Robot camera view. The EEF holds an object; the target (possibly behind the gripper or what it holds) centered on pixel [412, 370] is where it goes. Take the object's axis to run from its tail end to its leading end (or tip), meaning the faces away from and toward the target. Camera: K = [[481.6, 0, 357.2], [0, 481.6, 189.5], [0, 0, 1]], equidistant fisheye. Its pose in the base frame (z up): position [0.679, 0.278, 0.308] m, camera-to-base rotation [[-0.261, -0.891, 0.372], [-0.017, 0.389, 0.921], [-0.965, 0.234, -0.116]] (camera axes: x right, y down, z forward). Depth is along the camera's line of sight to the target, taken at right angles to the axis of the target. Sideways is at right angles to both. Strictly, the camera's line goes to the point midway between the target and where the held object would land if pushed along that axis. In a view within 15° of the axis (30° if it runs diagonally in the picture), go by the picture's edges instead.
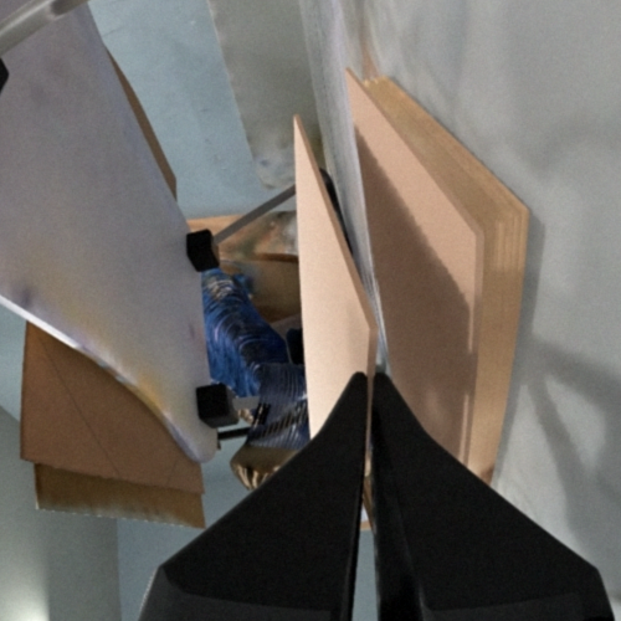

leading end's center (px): x=327, y=421
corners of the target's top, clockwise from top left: x=341, y=59, x=471, y=237, x=452, y=559, x=396, y=402
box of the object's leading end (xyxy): [298, 107, 379, 605]
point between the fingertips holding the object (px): x=369, y=391
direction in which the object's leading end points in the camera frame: [0.97, -0.08, 0.21]
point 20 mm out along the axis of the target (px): x=372, y=381
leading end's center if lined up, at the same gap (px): x=319, y=395
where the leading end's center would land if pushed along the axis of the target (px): x=418, y=396
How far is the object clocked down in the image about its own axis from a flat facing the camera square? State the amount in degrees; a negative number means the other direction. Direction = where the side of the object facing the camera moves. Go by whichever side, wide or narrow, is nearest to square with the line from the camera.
-33
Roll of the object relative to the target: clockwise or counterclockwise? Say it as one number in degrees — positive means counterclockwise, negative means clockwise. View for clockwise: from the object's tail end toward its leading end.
1
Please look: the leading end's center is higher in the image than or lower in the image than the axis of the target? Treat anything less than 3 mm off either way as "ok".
lower
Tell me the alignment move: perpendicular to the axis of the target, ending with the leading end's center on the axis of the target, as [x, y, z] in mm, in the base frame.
[13.8, -5.2, 0.0]
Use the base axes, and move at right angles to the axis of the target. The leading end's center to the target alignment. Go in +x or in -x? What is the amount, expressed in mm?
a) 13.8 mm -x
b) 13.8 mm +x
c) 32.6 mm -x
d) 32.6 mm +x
b
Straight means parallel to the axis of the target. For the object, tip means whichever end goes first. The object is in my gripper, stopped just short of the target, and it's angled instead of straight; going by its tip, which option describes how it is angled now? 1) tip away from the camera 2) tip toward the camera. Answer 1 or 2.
1
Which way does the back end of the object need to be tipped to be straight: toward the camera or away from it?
The back end needs to be tipped away from the camera.
